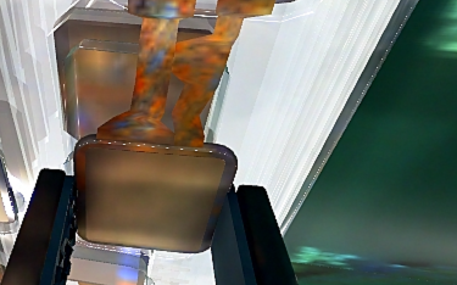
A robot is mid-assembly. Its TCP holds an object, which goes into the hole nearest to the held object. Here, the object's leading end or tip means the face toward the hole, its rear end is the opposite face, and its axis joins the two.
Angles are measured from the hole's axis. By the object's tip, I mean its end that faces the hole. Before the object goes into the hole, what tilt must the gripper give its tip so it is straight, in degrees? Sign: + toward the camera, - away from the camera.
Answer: +5°

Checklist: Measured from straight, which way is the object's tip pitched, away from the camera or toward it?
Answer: The tip is pitched 5° away from the camera.

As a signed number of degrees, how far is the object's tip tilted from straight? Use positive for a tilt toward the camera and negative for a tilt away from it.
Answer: -5°

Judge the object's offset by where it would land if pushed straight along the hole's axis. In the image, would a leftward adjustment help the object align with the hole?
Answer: Yes

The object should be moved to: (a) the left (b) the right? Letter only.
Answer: a

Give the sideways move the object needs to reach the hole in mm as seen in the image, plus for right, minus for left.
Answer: -3.6 mm

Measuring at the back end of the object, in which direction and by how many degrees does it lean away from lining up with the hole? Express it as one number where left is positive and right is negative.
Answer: -3°

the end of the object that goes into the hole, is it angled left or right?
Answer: left
